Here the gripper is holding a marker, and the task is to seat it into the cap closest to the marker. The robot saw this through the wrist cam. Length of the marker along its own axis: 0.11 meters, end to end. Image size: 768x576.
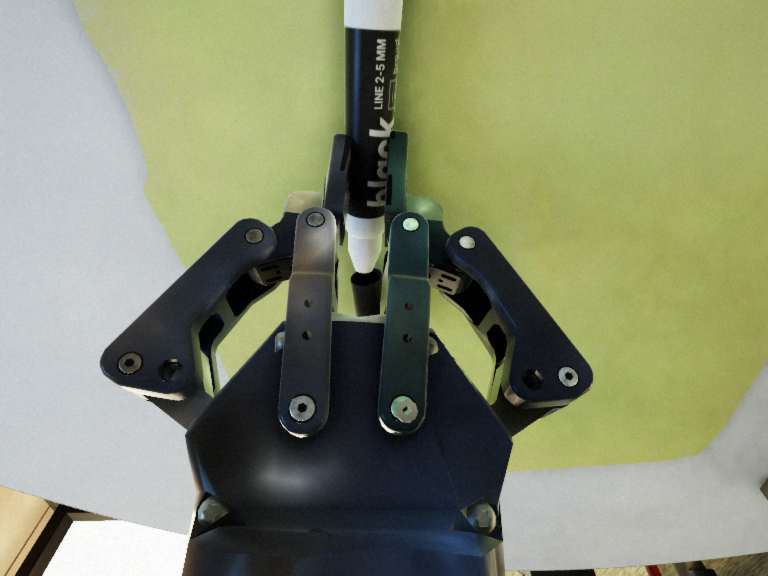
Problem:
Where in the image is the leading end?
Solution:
[363, 268]
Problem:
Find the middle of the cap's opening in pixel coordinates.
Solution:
[366, 277]
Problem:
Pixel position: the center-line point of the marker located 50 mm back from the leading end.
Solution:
[368, 157]
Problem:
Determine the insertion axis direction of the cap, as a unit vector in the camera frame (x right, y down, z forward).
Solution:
[0.17, 0.82, 0.55]
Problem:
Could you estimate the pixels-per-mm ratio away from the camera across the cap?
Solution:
1.1
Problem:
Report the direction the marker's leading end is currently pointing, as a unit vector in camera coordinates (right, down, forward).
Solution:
[-0.06, 0.82, 0.57]
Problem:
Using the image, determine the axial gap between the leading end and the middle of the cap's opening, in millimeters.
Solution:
6.0 mm
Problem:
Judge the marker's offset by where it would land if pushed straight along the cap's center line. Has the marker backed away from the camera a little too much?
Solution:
No
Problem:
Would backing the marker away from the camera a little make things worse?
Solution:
No
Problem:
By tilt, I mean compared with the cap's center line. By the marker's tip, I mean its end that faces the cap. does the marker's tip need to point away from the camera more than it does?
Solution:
no
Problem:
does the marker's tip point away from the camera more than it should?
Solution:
yes
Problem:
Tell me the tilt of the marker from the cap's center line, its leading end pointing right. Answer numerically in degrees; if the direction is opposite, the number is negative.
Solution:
-13
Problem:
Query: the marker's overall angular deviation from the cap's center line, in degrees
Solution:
13°
